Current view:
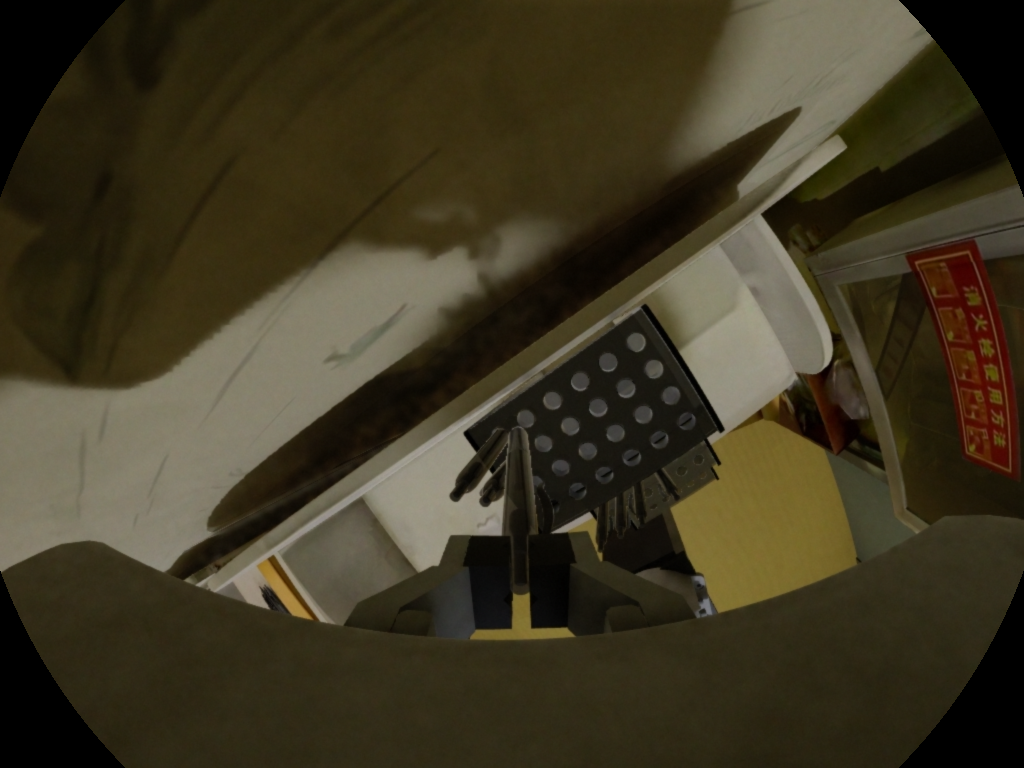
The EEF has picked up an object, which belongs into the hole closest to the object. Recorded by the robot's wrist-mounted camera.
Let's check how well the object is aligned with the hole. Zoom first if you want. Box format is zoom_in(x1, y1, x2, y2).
zoom_in(470, 370, 570, 470)
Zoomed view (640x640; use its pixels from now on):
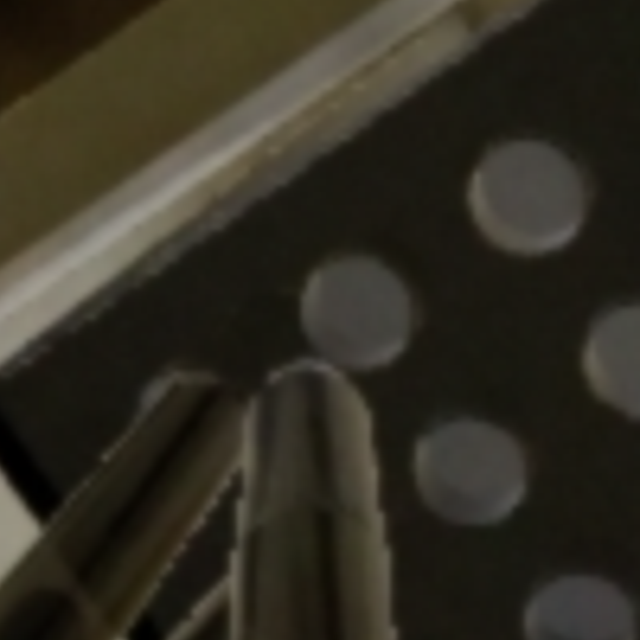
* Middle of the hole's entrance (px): [355, 314]
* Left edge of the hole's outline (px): [299, 311]
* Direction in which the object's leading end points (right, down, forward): [0.01, -0.14, 0.99]
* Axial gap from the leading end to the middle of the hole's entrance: 15.7 mm
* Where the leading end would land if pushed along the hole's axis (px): [340, 338]
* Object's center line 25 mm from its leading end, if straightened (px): [242, 450]
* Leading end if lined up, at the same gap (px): [323, 351]
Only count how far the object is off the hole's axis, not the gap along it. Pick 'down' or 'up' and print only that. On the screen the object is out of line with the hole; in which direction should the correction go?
up
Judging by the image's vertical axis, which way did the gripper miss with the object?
Down
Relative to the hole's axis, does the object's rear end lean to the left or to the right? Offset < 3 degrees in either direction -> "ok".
Right
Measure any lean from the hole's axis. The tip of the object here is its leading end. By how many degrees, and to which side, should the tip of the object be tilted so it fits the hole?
12.2° to the right
